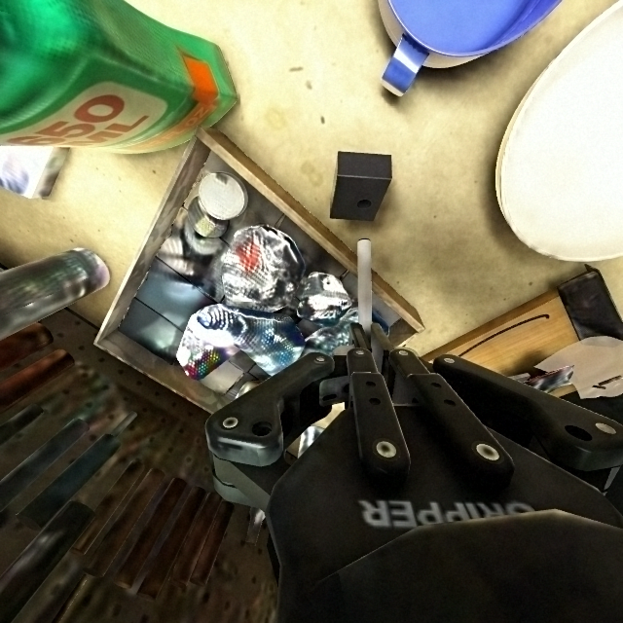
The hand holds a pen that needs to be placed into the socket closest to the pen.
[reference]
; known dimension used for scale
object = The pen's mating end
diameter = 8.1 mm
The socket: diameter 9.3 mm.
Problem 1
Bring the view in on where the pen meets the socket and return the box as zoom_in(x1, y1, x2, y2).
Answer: zoom_in(290, 180, 420, 310)
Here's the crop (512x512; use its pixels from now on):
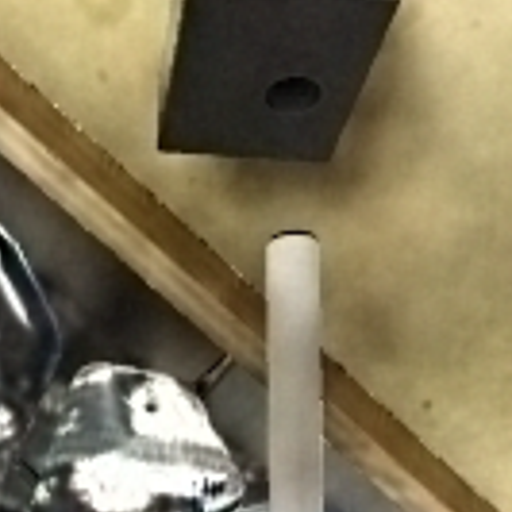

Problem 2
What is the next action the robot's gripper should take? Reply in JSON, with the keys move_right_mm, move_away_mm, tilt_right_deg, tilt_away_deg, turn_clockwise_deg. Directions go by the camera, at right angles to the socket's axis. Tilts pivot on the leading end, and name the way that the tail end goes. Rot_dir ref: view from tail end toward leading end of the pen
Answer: {"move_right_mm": 0.1, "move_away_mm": 2.0, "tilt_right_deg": -1, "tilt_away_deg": -7, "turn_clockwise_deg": 0}

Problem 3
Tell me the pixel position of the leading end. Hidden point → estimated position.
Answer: (292, 238)

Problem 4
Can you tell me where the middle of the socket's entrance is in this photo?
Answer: (293, 95)

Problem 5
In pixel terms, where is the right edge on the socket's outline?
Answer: (321, 93)

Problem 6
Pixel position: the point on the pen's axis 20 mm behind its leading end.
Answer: (294, 359)

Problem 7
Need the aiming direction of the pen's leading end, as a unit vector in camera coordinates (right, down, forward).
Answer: [0.02, -0.99, 0.14]

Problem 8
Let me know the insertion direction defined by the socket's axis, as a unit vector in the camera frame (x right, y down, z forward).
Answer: [0.05, -0.96, 0.26]

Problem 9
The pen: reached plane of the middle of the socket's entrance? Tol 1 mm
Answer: No

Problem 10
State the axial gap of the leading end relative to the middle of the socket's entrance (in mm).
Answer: 28.0

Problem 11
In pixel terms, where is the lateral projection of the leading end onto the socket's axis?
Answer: (293, 244)

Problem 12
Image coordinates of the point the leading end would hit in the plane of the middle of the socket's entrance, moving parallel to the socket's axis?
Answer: (292, 87)
